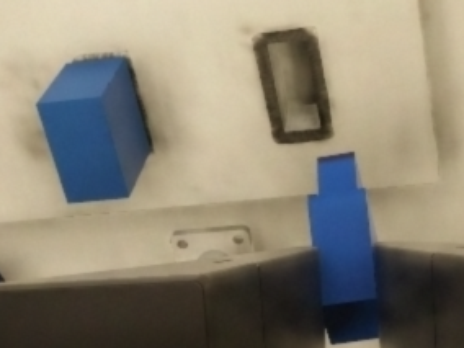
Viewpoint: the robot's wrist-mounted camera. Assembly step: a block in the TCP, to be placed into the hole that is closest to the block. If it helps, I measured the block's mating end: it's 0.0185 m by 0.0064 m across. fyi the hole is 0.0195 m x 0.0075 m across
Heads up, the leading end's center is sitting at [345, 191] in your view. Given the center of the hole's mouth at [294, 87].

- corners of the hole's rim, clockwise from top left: [265, 43], [305, 39], [321, 130], [283, 134]
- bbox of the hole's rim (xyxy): [265, 39, 321, 134]
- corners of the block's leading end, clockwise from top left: [316, 157], [354, 151], [371, 224], [337, 229]
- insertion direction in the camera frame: [0.07, -0.40, 0.92]
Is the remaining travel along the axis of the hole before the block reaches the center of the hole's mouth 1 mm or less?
no
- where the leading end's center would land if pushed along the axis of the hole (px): [349, 140]
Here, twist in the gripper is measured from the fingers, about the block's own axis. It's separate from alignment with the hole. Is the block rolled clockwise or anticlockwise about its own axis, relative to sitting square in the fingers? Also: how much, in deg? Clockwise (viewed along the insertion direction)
anticlockwise, 8 deg
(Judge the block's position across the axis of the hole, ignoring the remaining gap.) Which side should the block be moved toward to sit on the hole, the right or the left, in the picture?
left
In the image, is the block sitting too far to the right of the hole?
Yes
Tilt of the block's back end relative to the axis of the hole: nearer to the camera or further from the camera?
further
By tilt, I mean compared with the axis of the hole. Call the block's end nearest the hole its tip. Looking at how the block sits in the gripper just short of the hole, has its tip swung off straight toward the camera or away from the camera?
Its tip has swung 11° toward the camera.
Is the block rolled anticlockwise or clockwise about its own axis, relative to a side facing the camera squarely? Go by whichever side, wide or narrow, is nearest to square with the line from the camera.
anticlockwise
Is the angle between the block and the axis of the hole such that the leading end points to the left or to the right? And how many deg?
left, 7 deg
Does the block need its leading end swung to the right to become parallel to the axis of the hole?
yes
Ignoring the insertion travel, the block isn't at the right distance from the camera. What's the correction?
Bring it closer to the camera.
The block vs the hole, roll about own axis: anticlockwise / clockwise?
anticlockwise
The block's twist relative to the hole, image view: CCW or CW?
CCW
